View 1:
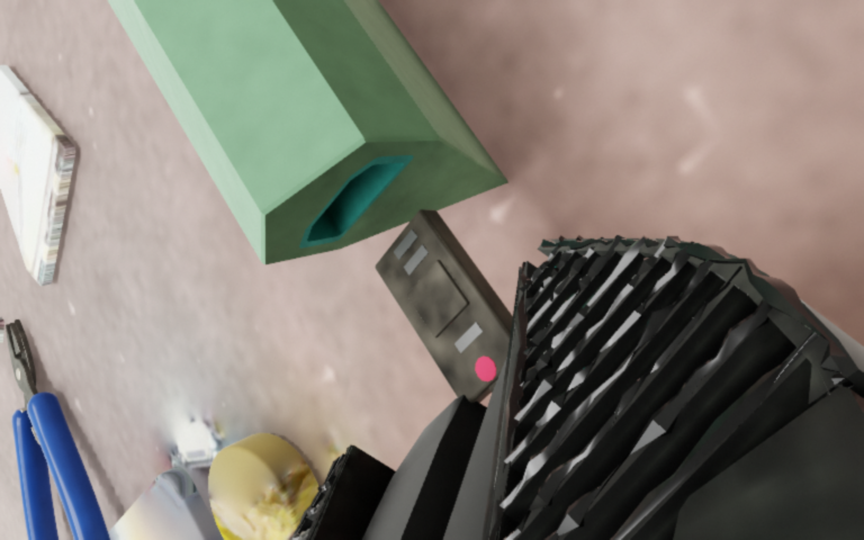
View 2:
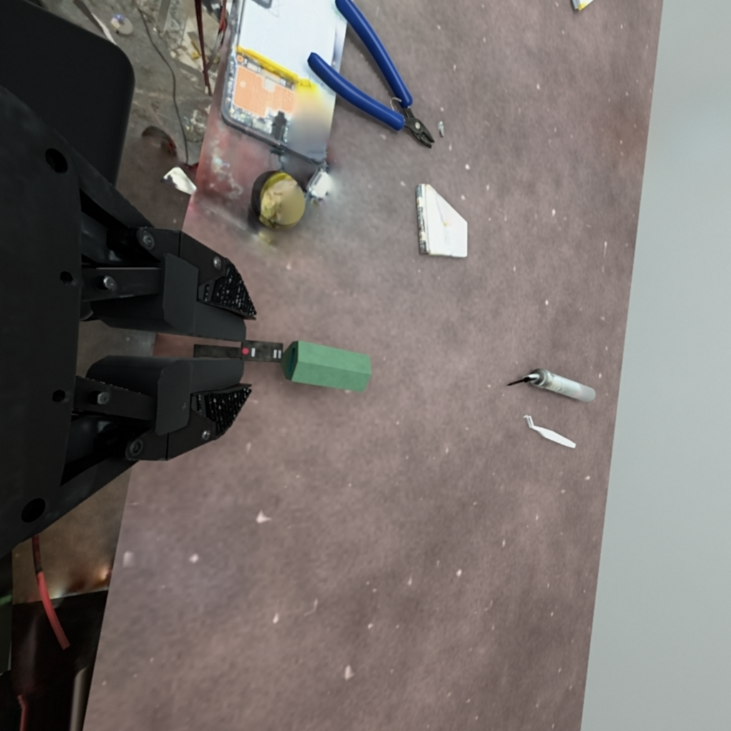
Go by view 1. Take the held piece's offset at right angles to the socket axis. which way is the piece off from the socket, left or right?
right
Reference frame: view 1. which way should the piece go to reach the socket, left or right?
left
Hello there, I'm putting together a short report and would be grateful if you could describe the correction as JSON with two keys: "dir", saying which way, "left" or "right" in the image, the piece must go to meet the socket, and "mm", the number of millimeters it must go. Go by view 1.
{"dir": "left", "mm": 3.7}
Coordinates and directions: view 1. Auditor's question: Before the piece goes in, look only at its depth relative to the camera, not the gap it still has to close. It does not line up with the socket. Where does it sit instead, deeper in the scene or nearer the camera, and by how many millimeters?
Deeper in the scene, 11.4 mm
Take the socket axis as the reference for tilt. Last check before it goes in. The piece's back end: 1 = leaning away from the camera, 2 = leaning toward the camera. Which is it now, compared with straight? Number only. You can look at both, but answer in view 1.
2
